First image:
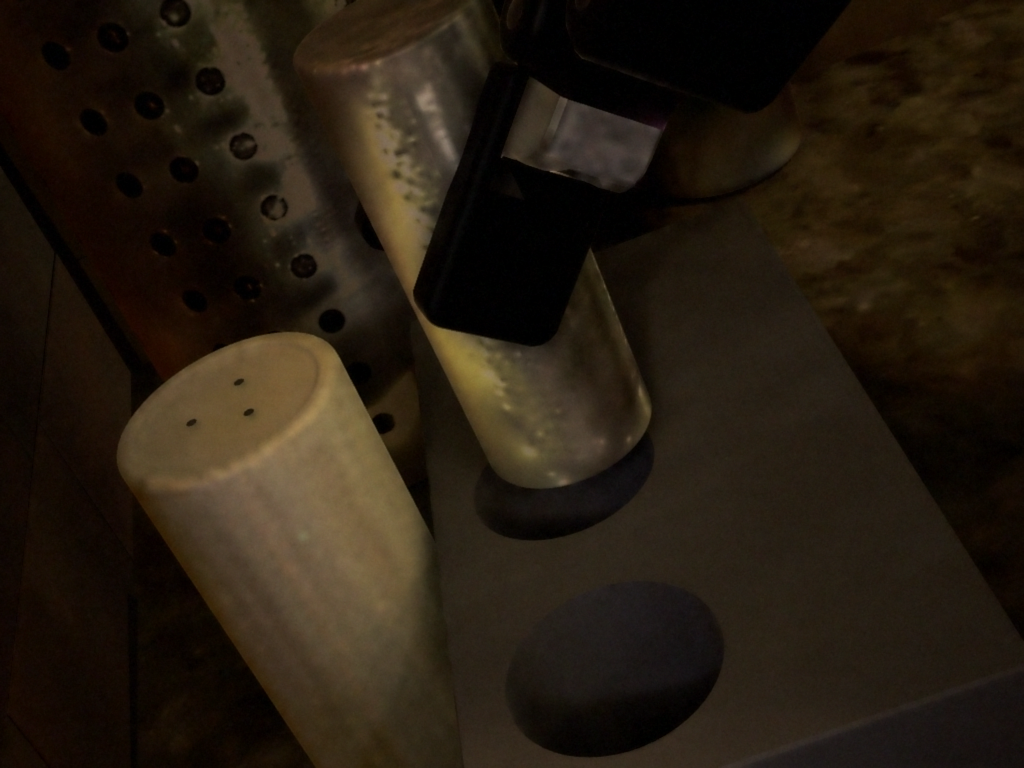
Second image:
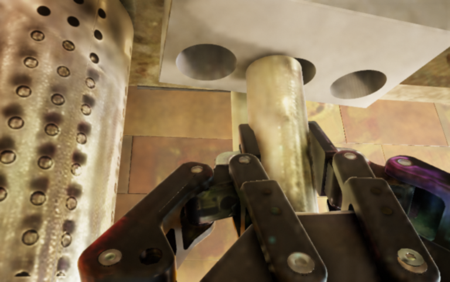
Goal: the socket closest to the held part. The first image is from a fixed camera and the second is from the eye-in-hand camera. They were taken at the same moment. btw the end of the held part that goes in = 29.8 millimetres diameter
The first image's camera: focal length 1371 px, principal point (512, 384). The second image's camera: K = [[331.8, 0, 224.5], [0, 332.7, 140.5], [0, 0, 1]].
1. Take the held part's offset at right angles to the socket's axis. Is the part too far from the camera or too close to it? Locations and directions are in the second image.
Too close to the camera, by 7.2 mm.
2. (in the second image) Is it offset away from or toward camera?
Toward
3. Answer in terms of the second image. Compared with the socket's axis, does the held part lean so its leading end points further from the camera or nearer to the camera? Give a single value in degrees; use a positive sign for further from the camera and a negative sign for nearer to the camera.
-1
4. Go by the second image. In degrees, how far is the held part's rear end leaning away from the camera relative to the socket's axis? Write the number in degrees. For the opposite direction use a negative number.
1
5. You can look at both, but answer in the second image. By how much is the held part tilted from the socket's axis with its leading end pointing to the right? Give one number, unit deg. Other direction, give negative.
0
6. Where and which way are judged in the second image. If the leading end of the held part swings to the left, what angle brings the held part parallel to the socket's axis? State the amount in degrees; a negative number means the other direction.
0
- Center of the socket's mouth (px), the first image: (562, 473)
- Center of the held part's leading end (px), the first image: (570, 431)
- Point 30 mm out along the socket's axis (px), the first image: (502, 330)
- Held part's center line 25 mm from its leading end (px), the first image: (519, 316)
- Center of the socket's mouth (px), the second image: (286, 75)
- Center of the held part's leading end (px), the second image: (273, 71)
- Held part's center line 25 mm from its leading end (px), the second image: (276, 112)
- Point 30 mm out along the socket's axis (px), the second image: (292, 124)
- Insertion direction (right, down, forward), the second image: [-0.02, -0.92, 0.39]
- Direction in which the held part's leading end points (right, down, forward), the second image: [-0.02, -0.93, 0.37]
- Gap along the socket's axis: 0.8 mm
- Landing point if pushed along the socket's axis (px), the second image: (273, 69)
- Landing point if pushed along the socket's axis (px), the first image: (571, 434)
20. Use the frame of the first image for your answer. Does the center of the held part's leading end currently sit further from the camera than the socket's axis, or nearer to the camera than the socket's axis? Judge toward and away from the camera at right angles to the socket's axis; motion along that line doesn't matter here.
Further
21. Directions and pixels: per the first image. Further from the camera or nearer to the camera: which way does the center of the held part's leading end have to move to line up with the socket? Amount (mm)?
9.3 mm nearer
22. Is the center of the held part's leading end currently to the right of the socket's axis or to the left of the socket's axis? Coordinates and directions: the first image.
Right
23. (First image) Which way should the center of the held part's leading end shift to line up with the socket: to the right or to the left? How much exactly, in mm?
3.9 mm left
